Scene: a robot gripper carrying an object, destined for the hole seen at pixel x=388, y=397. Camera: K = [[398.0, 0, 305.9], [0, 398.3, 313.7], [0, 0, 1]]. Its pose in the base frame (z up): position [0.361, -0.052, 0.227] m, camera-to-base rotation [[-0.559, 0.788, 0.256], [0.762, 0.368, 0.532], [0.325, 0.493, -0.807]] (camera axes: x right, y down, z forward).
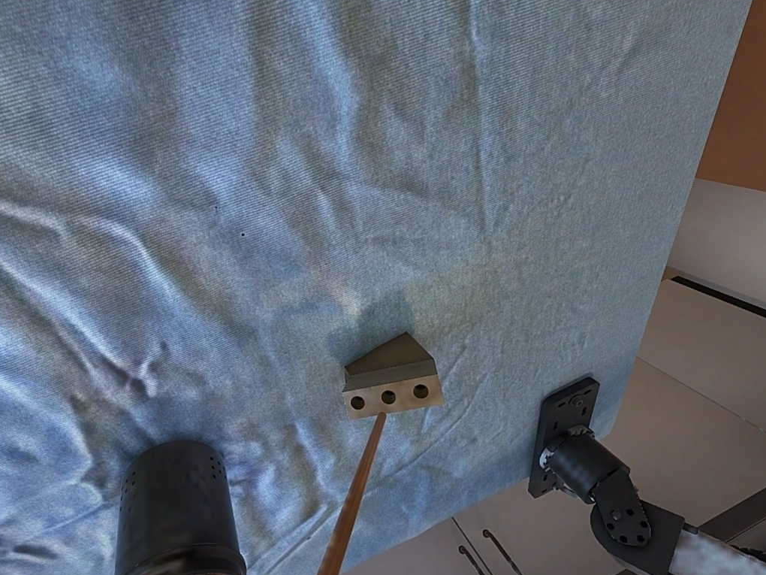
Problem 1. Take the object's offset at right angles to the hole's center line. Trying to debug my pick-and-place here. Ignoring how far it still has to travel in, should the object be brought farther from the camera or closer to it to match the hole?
Closer
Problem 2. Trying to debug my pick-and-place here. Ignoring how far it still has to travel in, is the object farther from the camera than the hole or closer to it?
Farther
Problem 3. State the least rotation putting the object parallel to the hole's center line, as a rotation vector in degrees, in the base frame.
[-1, -7, -6]
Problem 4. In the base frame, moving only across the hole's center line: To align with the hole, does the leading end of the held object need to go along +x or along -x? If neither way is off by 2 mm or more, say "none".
-x
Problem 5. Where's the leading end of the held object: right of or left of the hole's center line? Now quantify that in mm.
left, 2.0 mm
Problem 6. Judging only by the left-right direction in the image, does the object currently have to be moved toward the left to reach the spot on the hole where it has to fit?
No
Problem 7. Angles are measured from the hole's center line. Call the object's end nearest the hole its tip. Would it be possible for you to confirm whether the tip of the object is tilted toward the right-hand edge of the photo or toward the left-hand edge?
It is tilted toward the right-hand edge.
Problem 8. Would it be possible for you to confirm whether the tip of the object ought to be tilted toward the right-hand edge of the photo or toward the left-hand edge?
It ought to be tilted toward the left-hand edge.
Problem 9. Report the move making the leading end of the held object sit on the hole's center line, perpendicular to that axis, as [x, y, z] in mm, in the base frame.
[-8.1, -1.6, -1.4]
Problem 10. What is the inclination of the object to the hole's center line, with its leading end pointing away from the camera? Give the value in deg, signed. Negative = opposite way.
-7.3
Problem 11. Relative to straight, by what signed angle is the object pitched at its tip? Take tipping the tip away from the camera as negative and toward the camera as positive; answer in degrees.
+7.3°
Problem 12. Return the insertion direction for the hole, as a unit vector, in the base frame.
[0.00, 0.65, -0.76]
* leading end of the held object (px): (382, 415)
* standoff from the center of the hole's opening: 11.8 mm
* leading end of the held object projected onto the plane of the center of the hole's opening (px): (383, 408)
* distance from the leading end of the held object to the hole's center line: 8.4 mm
